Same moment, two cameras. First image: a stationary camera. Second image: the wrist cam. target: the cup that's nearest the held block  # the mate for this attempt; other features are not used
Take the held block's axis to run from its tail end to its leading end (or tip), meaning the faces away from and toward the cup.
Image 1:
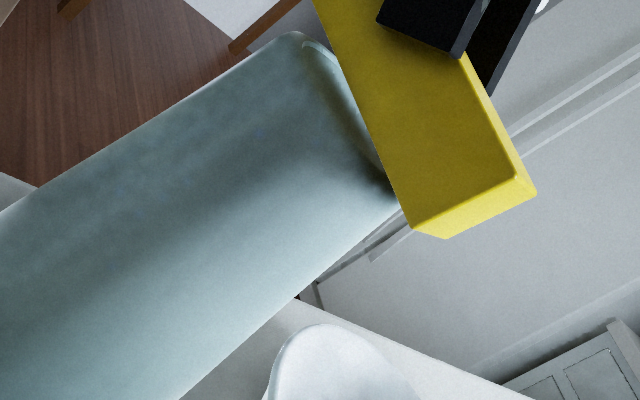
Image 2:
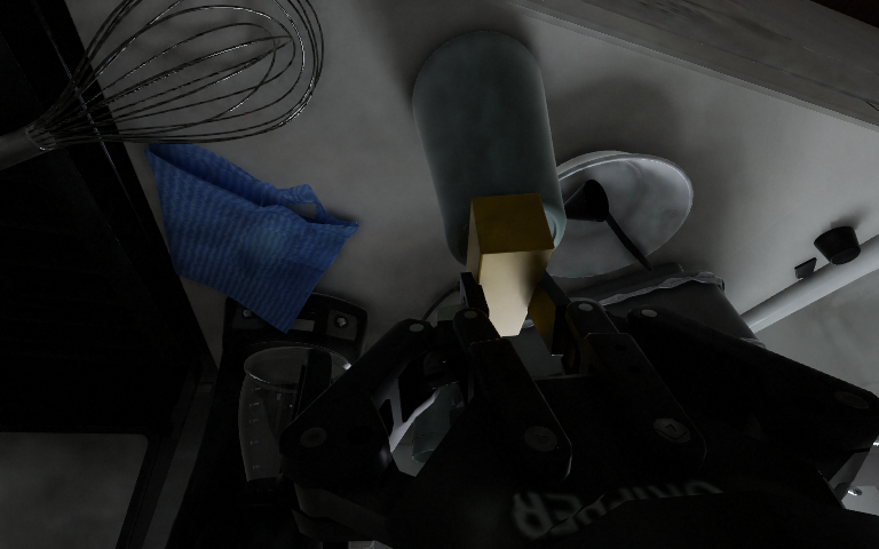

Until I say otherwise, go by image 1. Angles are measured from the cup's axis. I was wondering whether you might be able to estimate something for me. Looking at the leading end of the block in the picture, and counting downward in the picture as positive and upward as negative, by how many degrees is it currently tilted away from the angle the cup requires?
-6°
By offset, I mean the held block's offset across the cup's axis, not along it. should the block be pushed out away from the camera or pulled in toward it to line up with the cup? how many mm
pushed out away from the camera, 7.0 mm
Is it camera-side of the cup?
Yes.
